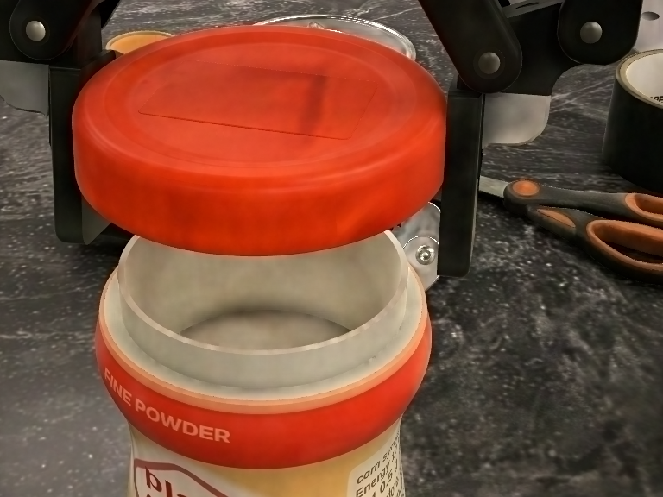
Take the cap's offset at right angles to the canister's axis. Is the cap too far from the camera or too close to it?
Too close to the camera, by 8.1 mm.
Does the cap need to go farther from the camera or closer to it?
Farther from the camera, by 8.1 mm.
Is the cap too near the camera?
Yes
